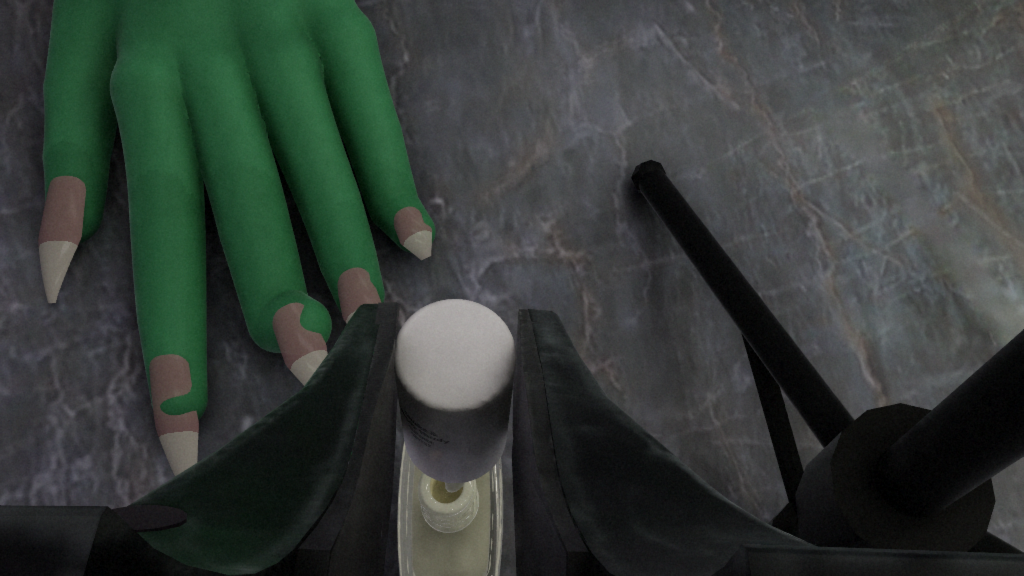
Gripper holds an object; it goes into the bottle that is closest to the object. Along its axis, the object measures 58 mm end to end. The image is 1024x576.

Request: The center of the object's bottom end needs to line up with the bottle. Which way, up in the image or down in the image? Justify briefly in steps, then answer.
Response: Leading end at [455, 485], bottle at [446, 485]
Gap along the axis ≈ 20.0 mm
Pushed straight in, it lands at [457, 511]
Its miss has a component of 26.3 px down in the image
Scale that way ≈ 5.18 px/mm
Offset = 26.3 / 5.18 = 5.1 mm
So: Up

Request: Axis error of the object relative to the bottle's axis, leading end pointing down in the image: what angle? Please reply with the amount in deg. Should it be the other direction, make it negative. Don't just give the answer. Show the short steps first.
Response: Leading end at [455, 485]
50 mm back along its center line: [455, 376]
If it were straight, that would be at [449, 388]
The difference has a component of 12.5 px up in the image
At about 7.19 px/mm, that's 12.5 / 7.19 = 1.7 mm
Its upper end leans asin(1.7 / 50) = 2° that way, so its leading end points down in the image
So: 2
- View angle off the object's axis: 16°
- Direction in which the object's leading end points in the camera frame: [-0.04, 0.45, 0.89]
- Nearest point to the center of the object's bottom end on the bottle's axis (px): [443, 456]
